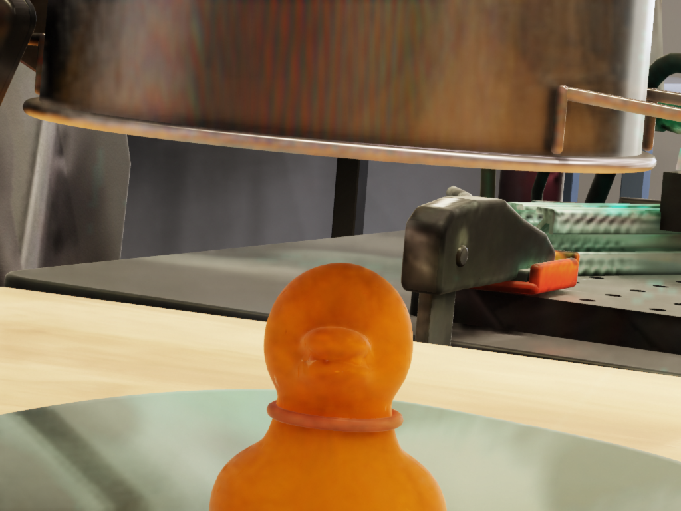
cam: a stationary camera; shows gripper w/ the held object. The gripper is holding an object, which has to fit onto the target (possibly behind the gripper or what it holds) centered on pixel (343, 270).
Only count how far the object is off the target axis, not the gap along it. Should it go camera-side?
No.

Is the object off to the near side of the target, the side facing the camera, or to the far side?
near

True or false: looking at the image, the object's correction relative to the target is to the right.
True

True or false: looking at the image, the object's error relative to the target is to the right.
False
